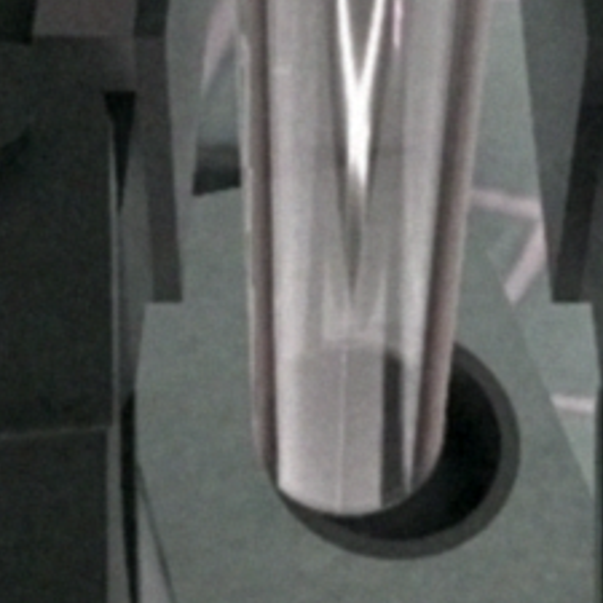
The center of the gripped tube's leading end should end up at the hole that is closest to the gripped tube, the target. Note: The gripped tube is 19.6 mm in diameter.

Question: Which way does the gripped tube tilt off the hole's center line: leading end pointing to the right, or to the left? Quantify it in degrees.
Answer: 5° right

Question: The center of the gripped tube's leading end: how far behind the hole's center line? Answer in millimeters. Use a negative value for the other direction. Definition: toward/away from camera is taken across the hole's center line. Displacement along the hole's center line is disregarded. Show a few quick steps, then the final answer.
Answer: Leading end at (348, 426), hole at (391, 435)
Gap along the axis ≈ 2.7 mm
Pushed straight in, it lands at (345, 439)
Its miss has a component of 14.3 px toward the viewer
Scale that way ≈ 8.82 px/mm
Offset = 14.3 / 8.82 = 1.6 mm
Final answer: -1.6

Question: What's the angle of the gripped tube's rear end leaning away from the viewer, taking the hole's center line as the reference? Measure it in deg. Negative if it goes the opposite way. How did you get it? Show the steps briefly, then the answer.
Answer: If it were straight, the gripped tube would be seen about 30° from end-on
It's seen about 25° from end-on
Its rear end leans 30 - 25 = 5° toward the viewer, so its leading end points away from the viewer
Final answer: -5
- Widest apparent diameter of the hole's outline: 223 px
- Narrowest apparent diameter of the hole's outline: 199 px
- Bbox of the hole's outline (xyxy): [280, 338, 500, 540]
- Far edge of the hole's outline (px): (412, 341)
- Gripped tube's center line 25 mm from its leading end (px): (352, 304)
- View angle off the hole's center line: 30°
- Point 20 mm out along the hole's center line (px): (418, 330)
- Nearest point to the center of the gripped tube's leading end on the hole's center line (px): (394, 422)
